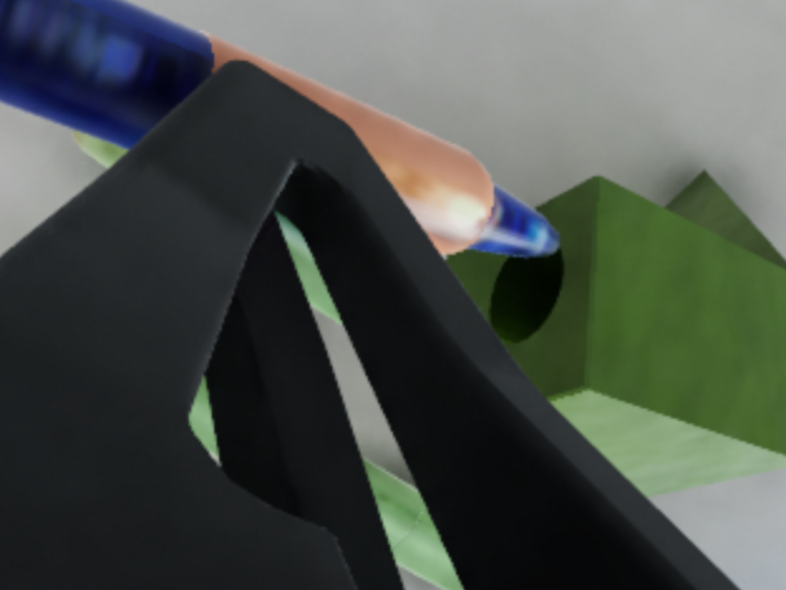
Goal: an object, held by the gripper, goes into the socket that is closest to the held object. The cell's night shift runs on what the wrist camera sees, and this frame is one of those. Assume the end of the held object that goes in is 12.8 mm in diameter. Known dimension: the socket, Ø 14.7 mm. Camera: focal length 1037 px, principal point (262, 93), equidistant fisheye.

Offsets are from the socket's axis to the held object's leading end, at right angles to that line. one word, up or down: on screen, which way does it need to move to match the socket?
down

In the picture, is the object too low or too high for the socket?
It's too high in the picture.

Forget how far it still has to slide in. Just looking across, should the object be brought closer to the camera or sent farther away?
farther away

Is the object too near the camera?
Yes

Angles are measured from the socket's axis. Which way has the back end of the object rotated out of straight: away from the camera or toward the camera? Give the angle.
Toward the camera, 12°

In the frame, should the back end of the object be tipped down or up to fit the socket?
up
